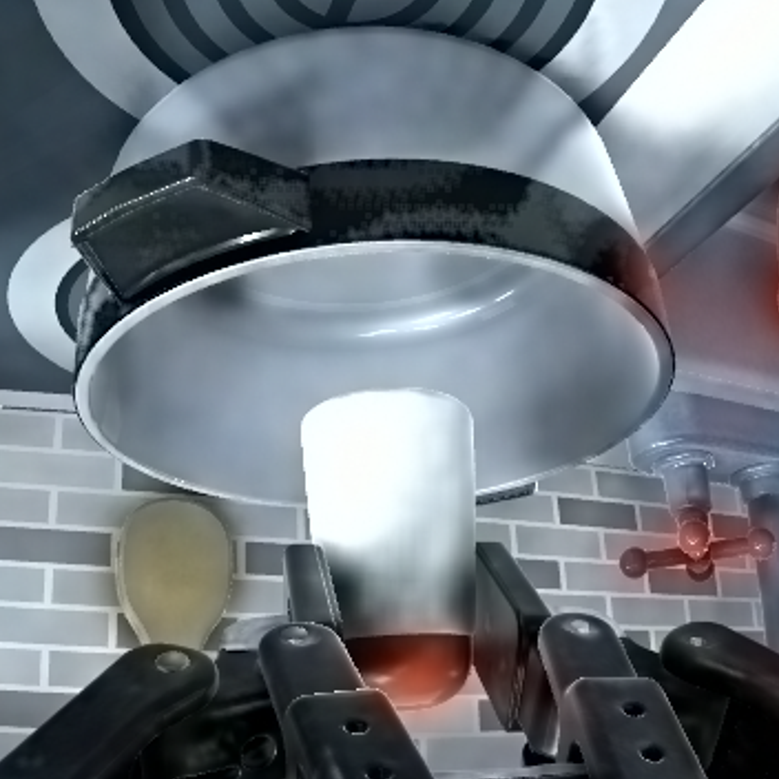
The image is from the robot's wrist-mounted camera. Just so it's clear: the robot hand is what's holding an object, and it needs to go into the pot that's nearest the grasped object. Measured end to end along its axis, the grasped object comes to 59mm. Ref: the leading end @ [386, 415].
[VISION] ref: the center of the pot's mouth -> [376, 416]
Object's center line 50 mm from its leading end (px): [399, 665]
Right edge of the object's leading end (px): [469, 410]
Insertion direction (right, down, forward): [-0.01, -0.96, 0.28]
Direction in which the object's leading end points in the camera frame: [-0.02, -0.98, 0.21]
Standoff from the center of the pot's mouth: 2.2 mm
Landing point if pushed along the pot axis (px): [385, 405]
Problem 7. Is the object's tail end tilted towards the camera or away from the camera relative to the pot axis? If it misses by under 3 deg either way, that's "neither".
Away
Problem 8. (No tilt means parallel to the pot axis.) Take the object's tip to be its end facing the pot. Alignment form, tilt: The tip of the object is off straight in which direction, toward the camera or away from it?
The tip is off straight by 4° toward the camera.
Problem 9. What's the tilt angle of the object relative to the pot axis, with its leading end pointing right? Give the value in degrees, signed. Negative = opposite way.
0
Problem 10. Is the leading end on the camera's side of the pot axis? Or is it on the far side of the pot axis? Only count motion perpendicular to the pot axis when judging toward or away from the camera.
Camera's side
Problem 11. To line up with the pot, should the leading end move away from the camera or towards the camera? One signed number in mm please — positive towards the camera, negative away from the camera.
-5.2
